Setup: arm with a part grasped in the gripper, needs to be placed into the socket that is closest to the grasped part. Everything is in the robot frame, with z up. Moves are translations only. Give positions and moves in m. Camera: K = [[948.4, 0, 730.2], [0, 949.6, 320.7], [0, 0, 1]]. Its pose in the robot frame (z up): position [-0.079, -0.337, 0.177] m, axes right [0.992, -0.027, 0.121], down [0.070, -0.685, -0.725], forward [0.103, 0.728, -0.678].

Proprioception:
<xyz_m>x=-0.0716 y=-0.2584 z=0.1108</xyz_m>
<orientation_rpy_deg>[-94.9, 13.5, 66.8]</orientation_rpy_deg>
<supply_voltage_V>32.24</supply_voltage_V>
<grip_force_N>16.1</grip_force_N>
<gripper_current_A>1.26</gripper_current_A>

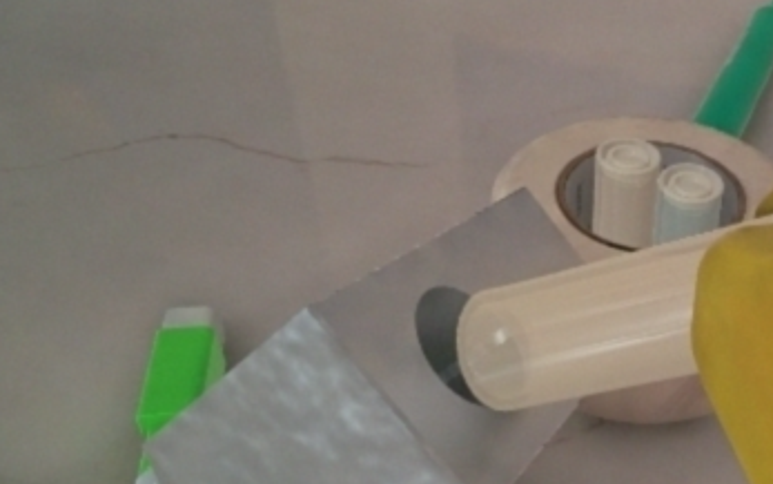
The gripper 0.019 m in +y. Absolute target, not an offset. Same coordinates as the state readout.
x=-0.0716 y=-0.2394 z=0.1108

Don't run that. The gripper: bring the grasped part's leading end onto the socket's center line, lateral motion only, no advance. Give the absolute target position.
x=-0.0731 y=-0.2573 z=0.1122
